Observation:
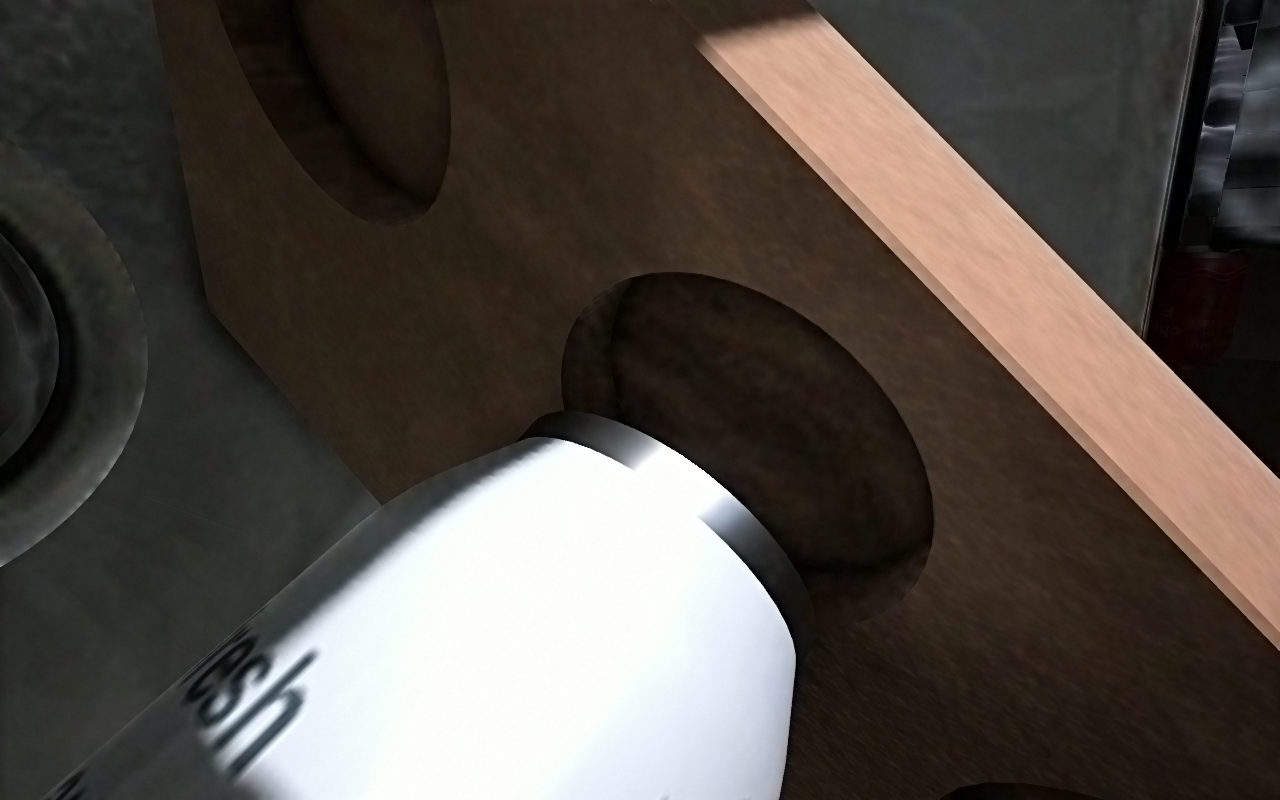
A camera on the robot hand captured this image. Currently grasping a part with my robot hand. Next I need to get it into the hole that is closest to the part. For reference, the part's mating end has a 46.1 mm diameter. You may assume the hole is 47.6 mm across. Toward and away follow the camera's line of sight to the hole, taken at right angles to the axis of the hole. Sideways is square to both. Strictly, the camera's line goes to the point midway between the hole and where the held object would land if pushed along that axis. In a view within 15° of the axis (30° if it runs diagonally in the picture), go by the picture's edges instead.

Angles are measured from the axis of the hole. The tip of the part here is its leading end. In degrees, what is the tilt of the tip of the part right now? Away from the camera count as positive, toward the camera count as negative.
-7°
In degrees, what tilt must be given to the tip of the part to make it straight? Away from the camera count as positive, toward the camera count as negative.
+7°
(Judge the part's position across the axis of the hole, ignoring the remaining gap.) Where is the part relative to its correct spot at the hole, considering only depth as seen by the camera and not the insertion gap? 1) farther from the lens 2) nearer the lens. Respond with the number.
1
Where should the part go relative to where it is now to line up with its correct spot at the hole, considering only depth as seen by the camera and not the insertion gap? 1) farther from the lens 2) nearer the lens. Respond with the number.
2
